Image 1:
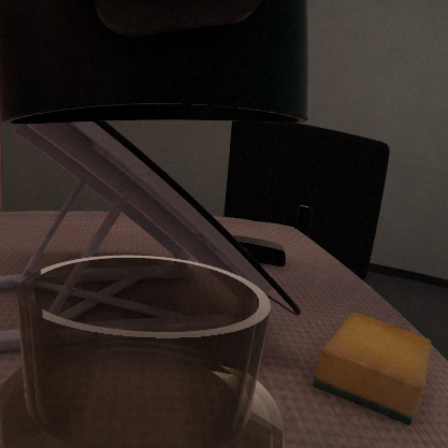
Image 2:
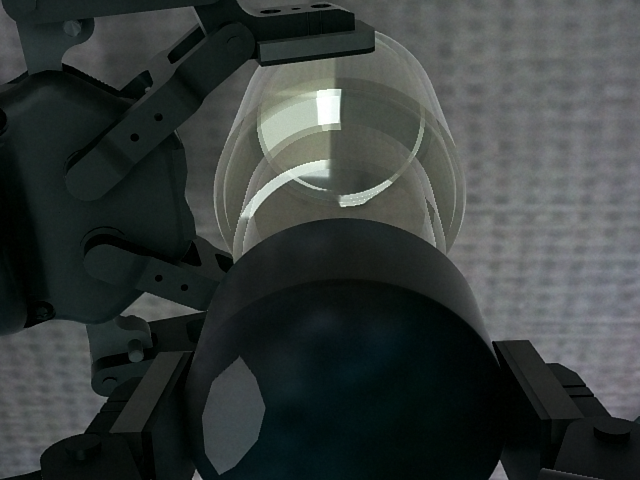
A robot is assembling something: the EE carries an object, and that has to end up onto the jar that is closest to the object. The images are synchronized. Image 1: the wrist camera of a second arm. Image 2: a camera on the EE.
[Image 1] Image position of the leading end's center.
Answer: (154,114)
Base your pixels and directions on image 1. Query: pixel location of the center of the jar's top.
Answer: (144,286)
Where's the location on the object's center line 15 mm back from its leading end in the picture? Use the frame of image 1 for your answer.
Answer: (152,45)
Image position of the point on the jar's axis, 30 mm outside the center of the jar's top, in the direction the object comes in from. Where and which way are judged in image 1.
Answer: (150,150)
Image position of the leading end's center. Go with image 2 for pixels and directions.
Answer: (343,345)
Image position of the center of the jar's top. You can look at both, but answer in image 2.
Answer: (339,258)
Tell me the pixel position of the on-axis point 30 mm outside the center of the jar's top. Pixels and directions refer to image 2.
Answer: (339,323)
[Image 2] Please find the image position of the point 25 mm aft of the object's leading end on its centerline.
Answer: (344,418)
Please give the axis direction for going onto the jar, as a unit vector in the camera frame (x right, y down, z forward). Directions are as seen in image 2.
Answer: [0.02, -0.47, 0.88]
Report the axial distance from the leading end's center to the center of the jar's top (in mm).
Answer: 38 mm
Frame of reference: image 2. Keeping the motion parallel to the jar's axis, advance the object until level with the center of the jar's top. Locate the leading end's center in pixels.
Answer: (342,259)
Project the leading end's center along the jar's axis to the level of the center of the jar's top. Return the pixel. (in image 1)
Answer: (146,285)
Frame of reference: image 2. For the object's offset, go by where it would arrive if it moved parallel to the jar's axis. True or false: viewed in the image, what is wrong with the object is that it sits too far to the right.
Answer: True
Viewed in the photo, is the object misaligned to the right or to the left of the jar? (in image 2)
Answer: Right
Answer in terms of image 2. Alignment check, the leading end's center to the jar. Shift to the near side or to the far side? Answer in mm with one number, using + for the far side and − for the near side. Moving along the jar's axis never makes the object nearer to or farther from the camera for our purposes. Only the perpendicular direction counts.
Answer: 0
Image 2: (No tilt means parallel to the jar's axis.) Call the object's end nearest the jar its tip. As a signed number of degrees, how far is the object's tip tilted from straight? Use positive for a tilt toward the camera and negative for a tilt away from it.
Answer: -4°
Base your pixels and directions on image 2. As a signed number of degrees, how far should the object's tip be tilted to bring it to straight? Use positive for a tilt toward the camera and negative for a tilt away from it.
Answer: +4°
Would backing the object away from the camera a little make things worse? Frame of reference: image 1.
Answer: Yes
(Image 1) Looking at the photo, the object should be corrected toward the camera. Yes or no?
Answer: Yes
